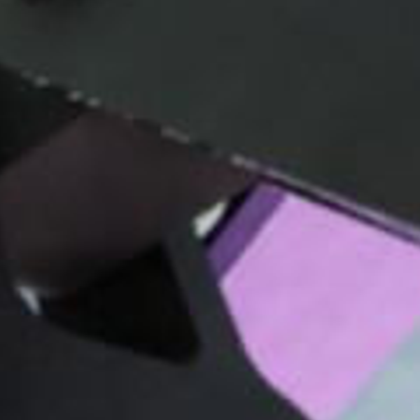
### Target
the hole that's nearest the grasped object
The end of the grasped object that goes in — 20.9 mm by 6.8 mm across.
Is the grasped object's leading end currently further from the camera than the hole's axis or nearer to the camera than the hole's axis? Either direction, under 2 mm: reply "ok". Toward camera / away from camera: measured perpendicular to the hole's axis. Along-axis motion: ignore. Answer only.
ok
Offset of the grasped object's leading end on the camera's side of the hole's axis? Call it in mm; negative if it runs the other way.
0
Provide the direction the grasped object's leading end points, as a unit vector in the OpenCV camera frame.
[0.70, 0.33, 0.63]
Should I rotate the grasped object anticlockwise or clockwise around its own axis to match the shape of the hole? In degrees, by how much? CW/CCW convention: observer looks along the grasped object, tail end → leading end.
0°
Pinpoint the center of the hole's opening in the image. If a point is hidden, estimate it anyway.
(205, 216)
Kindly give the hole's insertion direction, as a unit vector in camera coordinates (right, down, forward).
[0.77, 0.19, 0.61]
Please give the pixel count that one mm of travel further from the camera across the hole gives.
5.4
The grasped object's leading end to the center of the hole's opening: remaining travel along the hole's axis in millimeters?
1 mm
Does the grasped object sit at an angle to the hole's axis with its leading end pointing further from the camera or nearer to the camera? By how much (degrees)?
3° further
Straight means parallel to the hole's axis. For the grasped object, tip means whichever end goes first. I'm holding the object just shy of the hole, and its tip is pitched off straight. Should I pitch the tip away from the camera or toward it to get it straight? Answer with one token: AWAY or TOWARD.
TOWARD
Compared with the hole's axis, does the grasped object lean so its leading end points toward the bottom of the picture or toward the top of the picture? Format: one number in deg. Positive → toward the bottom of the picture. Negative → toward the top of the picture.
8
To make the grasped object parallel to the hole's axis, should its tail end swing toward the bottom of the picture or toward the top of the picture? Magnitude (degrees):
8° down
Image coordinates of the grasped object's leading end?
(199, 213)
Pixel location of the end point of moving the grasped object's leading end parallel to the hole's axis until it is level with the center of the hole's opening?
(208, 215)
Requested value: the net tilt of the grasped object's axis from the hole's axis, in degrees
9
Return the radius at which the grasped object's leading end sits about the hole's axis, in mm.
0
